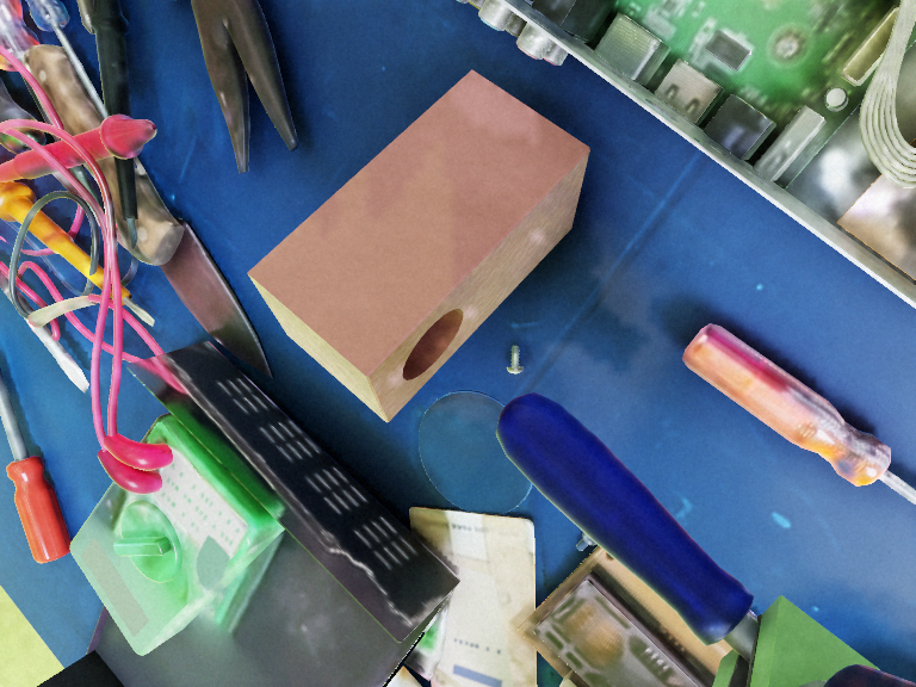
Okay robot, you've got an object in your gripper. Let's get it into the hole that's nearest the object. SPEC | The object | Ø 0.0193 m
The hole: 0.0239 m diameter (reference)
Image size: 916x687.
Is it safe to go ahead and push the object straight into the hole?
Not yet. Swing the object's tail end 5° up in the image and 7° farther from the camera, pivoting on its leading end. Then guide it straight in.

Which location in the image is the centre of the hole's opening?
(433, 344)

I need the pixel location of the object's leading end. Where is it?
(509, 407)

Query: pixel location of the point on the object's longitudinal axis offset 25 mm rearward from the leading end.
(581, 476)

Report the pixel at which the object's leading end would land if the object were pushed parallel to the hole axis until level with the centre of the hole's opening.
(433, 344)
